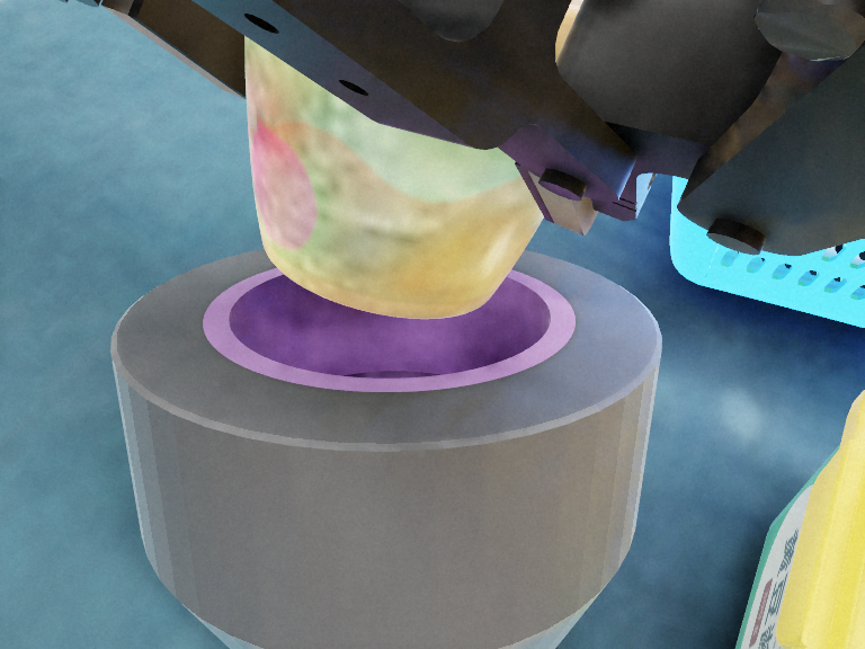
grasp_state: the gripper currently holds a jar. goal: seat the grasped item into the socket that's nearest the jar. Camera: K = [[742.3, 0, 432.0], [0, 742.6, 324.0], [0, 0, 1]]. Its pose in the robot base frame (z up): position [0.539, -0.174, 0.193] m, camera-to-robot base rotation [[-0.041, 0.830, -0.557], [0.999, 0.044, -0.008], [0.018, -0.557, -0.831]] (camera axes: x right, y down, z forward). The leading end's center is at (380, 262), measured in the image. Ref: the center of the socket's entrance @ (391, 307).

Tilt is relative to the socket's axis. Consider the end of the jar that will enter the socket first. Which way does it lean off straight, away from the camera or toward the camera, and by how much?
Away from the camera, 6.2°
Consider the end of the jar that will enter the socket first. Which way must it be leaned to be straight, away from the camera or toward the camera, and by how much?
Toward the camera, 6.2°
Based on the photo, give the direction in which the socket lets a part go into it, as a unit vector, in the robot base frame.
[0.55, 0.02, -0.83]
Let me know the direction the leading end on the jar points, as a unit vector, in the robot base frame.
[0.47, -0.21, -0.86]
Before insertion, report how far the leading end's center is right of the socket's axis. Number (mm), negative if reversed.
-2.1
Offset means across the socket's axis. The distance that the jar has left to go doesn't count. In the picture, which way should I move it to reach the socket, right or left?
right
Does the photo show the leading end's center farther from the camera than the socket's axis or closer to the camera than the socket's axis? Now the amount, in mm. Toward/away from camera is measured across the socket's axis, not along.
farther, 4.3 mm
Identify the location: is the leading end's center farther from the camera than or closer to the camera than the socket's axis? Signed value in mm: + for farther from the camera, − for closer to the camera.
4.3
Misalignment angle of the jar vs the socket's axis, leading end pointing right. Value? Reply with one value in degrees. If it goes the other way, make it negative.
-12.7
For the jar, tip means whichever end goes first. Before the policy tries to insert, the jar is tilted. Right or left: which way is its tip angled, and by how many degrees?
Left, 12.7 degrees
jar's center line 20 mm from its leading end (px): (403, 163)
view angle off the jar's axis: 66.3°
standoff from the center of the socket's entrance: 7.4 mm
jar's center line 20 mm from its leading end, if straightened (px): (378, 157)
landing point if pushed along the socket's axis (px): (380, 299)
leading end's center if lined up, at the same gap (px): (391, 270)
